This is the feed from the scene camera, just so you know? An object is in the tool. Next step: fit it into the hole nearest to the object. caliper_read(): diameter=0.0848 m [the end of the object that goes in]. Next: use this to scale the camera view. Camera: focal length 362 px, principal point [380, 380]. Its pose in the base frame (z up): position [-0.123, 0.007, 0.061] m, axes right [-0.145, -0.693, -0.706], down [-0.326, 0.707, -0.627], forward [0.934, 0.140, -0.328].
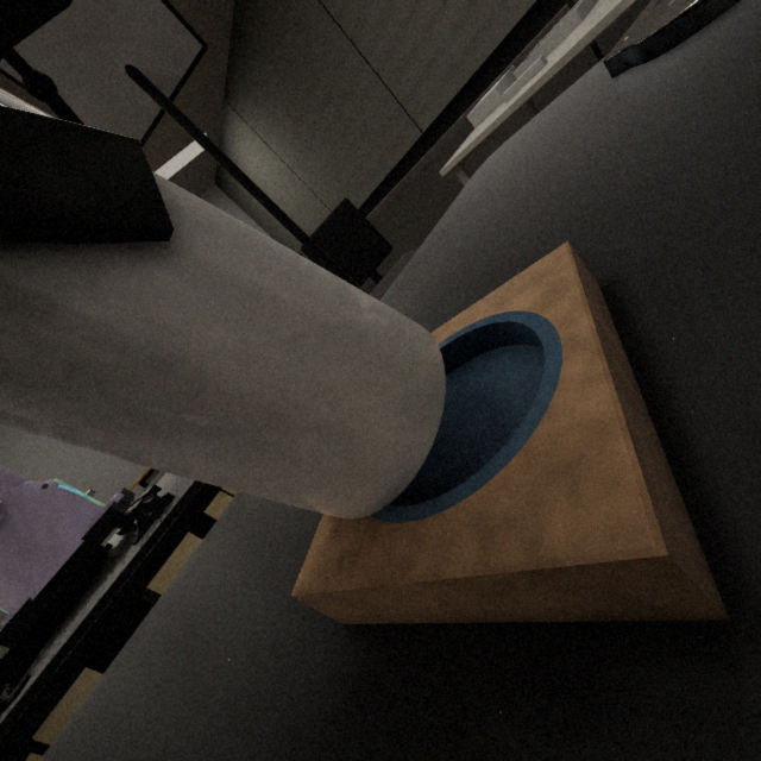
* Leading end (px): [367, 413]
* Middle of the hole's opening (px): [439, 404]
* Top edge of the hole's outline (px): [511, 321]
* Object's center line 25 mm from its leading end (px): [317, 392]
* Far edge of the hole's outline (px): [404, 381]
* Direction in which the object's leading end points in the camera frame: [0.74, 0.37, 0.57]
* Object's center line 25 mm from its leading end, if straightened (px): [322, 375]
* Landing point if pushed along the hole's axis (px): [391, 433]

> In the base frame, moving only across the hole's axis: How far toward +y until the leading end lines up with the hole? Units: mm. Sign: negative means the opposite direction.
-24.4

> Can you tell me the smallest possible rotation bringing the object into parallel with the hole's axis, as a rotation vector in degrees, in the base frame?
[10, 18, 0]

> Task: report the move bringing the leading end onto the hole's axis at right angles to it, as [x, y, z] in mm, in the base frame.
[-12.0, -24.4, 0.0]

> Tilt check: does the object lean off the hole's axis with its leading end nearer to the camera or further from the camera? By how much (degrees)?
Further, 16°

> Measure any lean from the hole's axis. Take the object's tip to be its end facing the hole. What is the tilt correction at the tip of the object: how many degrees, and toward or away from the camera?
16° toward the camera

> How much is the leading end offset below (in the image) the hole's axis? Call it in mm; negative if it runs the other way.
+22.0

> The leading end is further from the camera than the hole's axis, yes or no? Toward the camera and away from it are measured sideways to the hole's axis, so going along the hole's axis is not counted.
Yes

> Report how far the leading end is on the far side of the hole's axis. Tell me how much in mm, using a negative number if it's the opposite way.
+15.9

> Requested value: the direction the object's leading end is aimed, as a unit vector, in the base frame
[0.30, -0.17, -0.94]

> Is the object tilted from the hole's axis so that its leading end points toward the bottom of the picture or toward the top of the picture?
Up

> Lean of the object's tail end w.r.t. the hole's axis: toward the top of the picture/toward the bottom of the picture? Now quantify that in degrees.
Down, 13°
